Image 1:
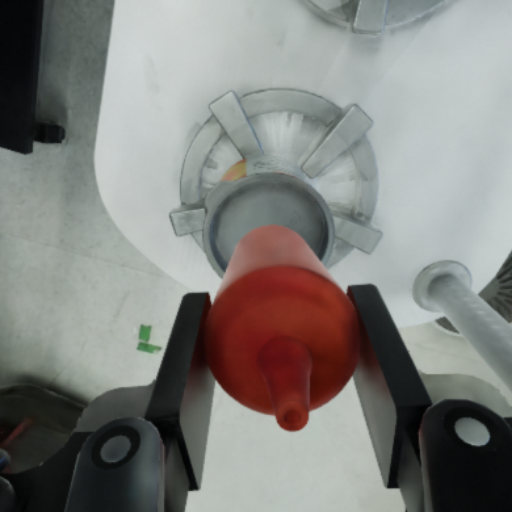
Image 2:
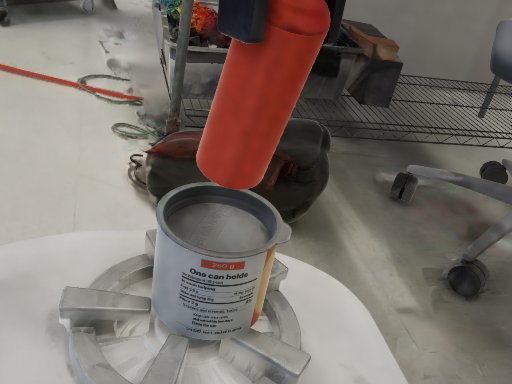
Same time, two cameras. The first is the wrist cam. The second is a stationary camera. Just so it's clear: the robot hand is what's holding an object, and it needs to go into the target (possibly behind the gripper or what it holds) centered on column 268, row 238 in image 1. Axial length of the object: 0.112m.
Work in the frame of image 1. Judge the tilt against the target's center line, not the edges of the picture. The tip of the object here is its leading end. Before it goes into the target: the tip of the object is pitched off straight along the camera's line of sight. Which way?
Away from the lens
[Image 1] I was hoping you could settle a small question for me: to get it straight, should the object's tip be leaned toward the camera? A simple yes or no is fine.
Yes
